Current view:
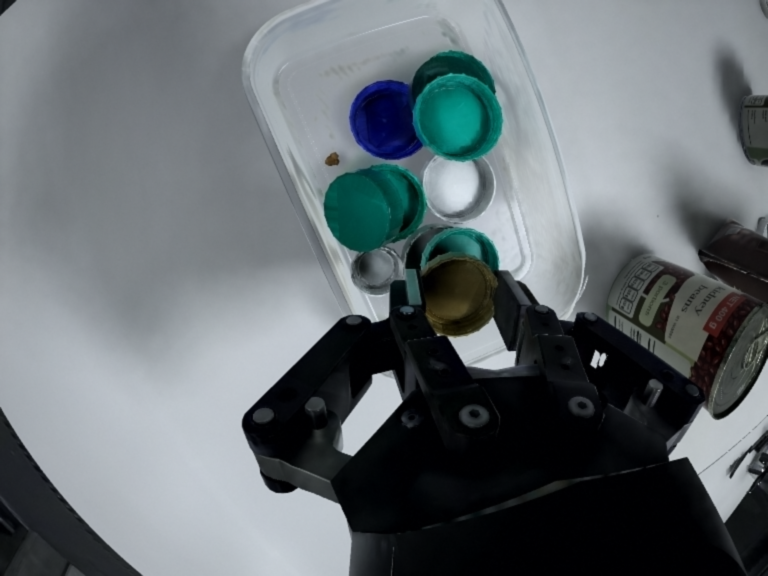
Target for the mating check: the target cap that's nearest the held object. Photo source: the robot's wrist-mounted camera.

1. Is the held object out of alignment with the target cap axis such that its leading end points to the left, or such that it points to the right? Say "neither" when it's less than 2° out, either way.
Right
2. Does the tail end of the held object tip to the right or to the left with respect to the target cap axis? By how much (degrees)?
7° left
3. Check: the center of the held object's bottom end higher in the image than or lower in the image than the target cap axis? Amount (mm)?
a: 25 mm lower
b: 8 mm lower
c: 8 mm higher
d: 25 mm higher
b
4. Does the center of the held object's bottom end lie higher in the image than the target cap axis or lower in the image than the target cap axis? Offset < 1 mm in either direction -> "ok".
Lower
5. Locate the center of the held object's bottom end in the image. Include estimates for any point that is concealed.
(454, 289)
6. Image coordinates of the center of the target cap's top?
(463, 269)
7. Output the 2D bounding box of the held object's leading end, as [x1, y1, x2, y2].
[413, 250, 493, 326]
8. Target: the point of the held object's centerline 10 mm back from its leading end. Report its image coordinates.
(457, 298)
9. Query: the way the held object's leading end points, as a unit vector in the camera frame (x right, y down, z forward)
[0.03, -0.37, 0.93]
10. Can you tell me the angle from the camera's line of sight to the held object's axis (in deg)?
24
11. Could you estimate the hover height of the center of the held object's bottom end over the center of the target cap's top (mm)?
7
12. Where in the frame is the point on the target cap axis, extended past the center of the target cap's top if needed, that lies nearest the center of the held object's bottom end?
(468, 273)
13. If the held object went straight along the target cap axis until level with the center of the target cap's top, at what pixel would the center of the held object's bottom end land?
(450, 285)
